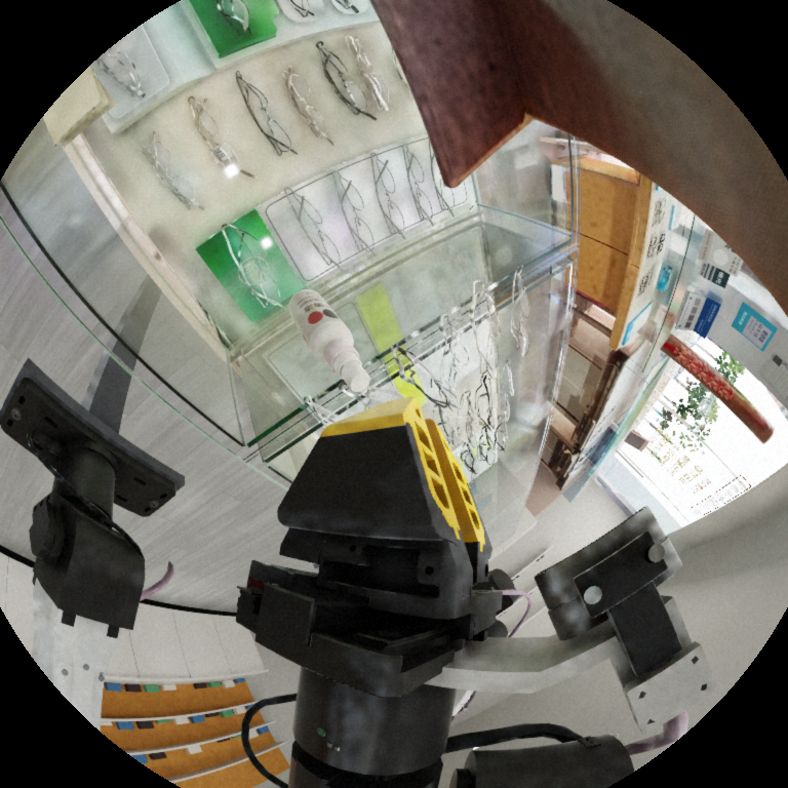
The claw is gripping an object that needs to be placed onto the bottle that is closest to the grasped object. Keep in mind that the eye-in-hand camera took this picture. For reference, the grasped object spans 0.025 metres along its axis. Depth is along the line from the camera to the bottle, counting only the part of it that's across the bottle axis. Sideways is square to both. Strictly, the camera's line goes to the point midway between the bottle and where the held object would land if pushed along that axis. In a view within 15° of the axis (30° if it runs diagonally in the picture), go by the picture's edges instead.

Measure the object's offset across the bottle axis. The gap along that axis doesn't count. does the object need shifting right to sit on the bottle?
no
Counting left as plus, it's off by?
-5 mm
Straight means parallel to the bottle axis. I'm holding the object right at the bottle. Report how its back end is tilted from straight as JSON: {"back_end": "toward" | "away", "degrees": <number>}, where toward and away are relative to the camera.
{"back_end": "toward", "degrees": 7}
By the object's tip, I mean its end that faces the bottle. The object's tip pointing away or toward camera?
away
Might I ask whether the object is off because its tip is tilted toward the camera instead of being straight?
No
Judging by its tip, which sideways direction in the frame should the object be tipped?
Right
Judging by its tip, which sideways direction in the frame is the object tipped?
Left
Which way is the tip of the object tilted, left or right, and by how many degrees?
Left, 5 degrees
